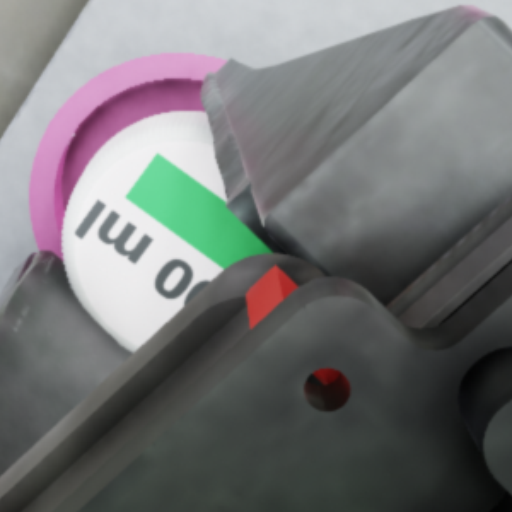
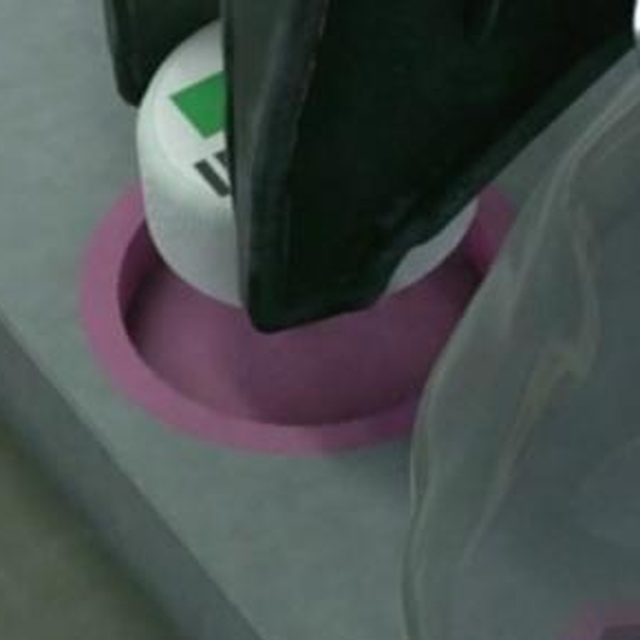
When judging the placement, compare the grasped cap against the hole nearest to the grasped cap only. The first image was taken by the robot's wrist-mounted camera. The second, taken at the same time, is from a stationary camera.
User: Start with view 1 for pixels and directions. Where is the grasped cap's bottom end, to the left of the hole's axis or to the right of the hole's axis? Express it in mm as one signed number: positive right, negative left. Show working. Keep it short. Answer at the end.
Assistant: Leading end at (189, 228), hole at (179, 204)
Gap along the axis ≈ 11.2 mm
Pushed straight in, it lands at (193, 206)
Its miss has a component of 14.1 px right
Scale that way ≈ 6.87 px/mm
Offset = 14.1 / 6.87 = 2.1 mm
Answer: +2.1

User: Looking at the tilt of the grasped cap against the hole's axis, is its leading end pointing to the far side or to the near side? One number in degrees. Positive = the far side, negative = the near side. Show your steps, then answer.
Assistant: If it were straight, the grasped cap would be seen about 17° from end-on
It's seen about 13° from end-on
Its tail end leans 17 - 13 = 4° to the near side, so its leading end points to the far side
Answer: +4
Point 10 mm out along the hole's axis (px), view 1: (174, 223)
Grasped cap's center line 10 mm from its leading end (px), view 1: (184, 245)
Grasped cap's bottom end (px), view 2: (312, 192)
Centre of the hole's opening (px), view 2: (306, 283)
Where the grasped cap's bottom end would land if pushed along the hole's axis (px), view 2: (317, 269)

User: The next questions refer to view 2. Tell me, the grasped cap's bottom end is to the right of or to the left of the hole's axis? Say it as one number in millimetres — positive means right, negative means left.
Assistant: +1.2
